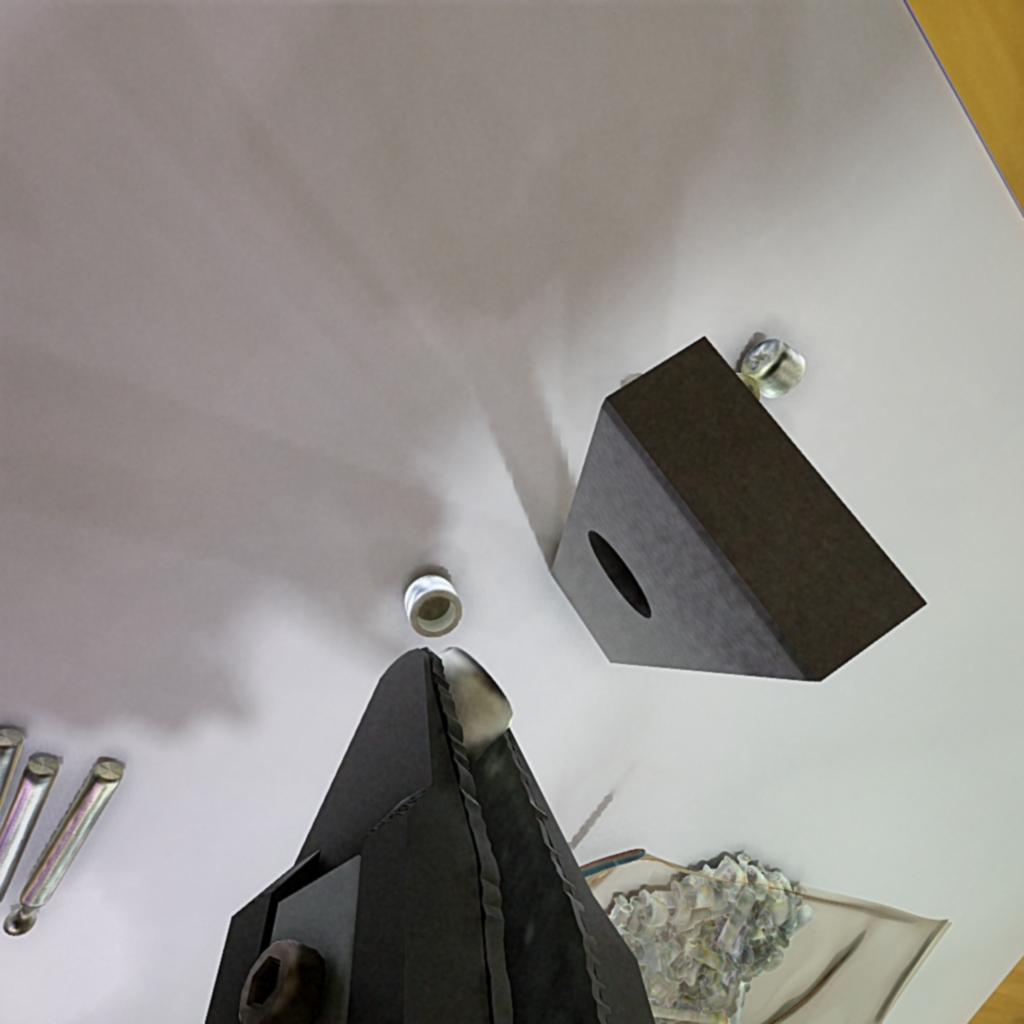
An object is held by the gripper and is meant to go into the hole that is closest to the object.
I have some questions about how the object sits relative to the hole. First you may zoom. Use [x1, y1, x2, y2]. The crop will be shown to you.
[390, 450, 740, 800]
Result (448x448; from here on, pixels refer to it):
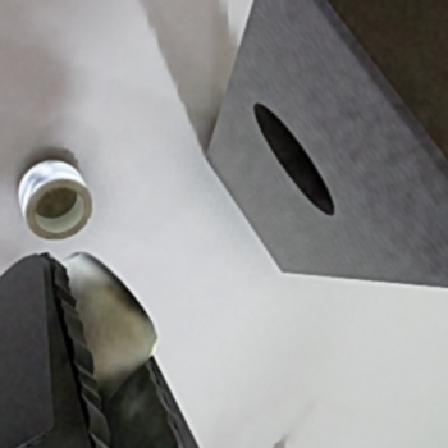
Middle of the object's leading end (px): (122, 292)
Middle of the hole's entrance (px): (292, 159)
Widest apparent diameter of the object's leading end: 126 px
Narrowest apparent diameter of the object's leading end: 19 px
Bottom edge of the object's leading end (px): (163, 341)
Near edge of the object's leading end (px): (130, 285)
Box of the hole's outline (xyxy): [253, 103, 334, 215]
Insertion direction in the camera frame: [0.84, -0.53, 0.11]
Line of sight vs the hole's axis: 78°
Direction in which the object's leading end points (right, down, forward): [0.73, -0.58, 0.36]
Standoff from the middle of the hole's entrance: 26.9 mm
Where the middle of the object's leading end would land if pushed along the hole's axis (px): (310, 165)
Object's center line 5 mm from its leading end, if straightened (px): (86, 316)
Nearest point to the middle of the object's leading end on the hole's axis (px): (117, 276)
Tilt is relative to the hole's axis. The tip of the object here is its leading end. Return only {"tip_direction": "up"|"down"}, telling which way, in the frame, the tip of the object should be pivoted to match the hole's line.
{"tip_direction": "down"}
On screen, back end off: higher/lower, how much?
Lower, 9°
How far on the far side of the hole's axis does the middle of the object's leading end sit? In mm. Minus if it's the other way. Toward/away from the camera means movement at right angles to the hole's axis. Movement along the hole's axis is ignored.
-6.5
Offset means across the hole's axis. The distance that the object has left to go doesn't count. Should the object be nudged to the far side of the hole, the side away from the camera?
Yes
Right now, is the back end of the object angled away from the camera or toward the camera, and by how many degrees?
Toward the camera, 13 degrees
